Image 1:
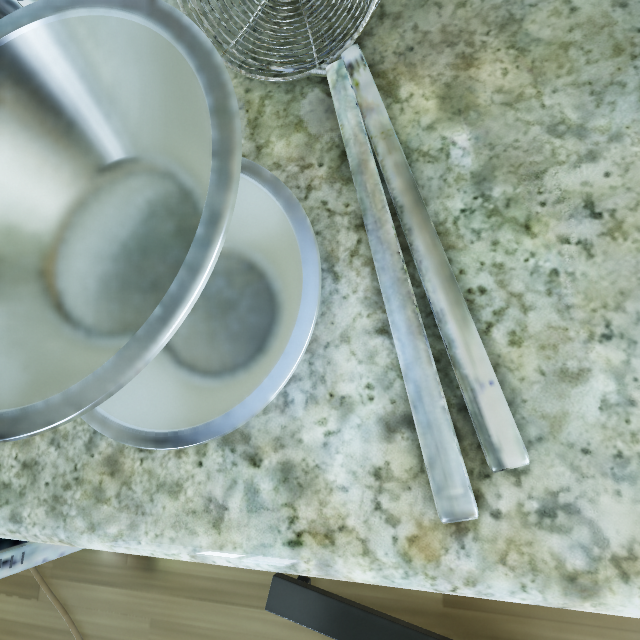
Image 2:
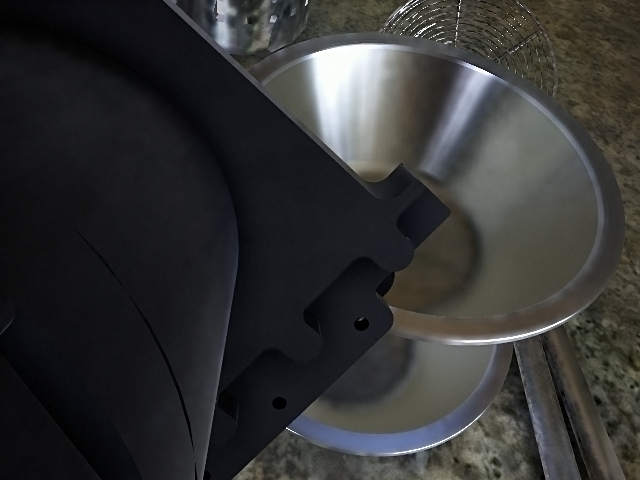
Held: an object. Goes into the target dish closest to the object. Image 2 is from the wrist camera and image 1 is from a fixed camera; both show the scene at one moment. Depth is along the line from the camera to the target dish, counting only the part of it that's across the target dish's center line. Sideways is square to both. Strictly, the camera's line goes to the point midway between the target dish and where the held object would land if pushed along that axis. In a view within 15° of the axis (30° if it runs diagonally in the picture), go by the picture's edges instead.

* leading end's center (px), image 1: (129, 251)
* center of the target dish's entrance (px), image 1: (170, 289)
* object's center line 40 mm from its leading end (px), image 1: (42, 205)
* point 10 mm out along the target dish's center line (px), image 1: (157, 283)
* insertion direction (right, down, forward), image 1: [0.25, 0.21, 0.94]
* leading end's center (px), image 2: (387, 239)
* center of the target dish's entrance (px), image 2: (362, 291)
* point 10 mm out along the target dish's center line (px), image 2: (368, 279)
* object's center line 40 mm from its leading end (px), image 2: (415, 170)
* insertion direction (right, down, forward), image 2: [-0.17, 0.59, 0.79]
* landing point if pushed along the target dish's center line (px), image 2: (368, 281)
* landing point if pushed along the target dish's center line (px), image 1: (174, 276)
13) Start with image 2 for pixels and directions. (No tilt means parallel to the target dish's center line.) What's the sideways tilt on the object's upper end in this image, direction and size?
Left, 2°
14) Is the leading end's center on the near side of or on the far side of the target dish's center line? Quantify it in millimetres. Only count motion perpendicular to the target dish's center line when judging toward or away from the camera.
far side, 6.5 mm
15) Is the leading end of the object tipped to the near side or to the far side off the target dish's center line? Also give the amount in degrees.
0°
